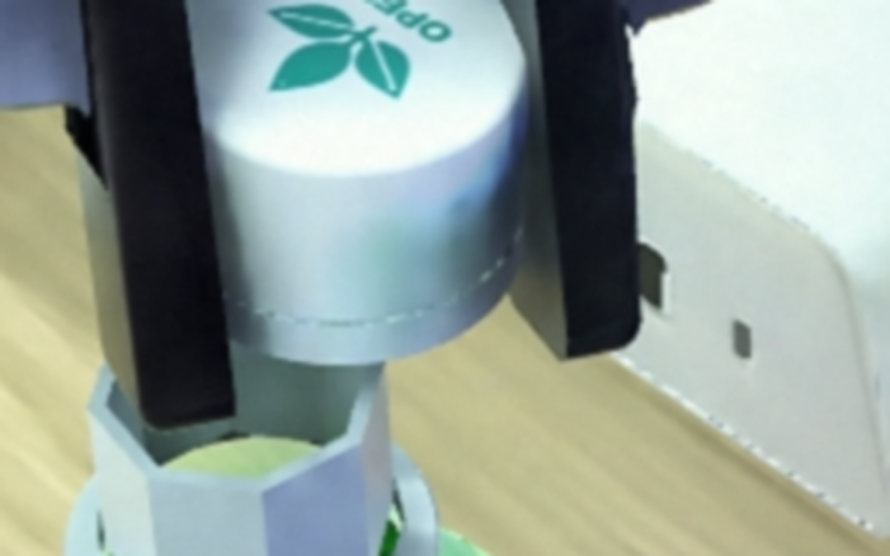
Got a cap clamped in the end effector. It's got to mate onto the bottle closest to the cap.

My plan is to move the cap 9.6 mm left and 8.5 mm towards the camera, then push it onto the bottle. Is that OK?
Not yet. Tilt the cap's top 2.9° left and 2.0° towards the camera, pivoting on its bottom. Then make that move, and guide it straight on.

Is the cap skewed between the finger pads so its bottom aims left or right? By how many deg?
left, 0.4°
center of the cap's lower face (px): (343, 242)
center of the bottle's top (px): (236, 383)
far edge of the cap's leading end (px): (331, 124)
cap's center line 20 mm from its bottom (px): (342, 53)
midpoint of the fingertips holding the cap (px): (373, 360)
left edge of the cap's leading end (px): (160, 250)
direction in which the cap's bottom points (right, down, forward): [-0.04, 0.72, 0.70]
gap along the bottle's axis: 6.7 mm
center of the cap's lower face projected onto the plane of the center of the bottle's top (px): (347, 300)
